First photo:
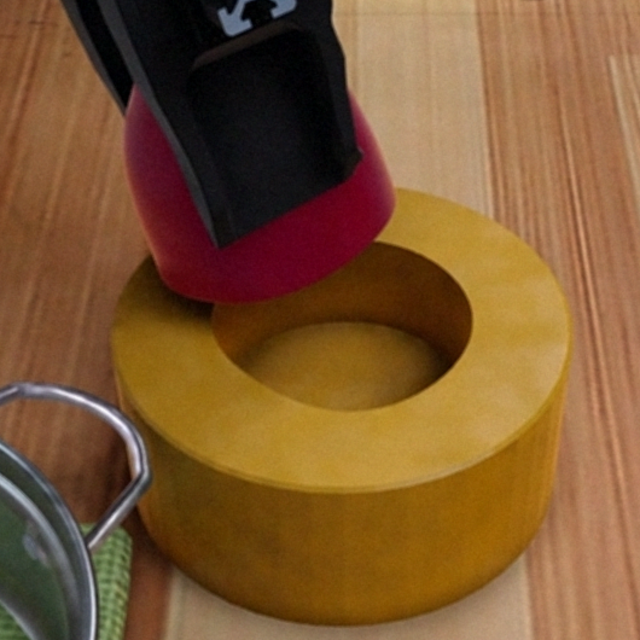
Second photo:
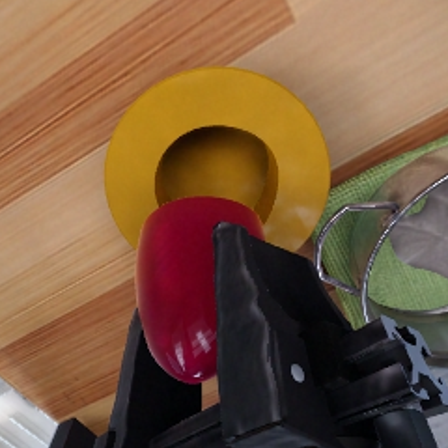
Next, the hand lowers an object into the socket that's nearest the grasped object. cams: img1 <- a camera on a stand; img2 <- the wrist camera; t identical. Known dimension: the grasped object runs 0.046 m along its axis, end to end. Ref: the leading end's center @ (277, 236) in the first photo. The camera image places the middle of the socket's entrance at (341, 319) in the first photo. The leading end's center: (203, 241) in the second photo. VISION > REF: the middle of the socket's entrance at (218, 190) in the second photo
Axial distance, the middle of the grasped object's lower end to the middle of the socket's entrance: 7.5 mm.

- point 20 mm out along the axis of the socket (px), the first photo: (340, 223)
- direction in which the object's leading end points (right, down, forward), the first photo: [0.31, 0.76, 0.57]
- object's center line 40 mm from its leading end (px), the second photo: (206, 364)
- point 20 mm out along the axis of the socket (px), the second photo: (221, 213)
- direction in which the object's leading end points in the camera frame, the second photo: [-0.05, -0.69, 0.72]
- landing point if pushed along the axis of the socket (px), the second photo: (203, 231)
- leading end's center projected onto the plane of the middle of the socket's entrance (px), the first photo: (279, 270)

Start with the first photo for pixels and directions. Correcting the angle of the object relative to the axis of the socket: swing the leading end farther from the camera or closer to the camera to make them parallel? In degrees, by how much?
farther, 11°

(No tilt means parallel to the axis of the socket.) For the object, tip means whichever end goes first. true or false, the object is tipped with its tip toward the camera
true

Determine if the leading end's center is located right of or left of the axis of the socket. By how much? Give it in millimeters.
left, 10.3 mm

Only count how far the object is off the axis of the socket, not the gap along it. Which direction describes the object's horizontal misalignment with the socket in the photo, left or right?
Left

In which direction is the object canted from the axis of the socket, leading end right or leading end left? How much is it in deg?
right, 18°

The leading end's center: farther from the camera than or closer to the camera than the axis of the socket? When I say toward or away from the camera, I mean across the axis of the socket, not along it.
farther

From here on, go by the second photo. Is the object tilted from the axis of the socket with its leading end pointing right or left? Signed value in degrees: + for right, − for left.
0
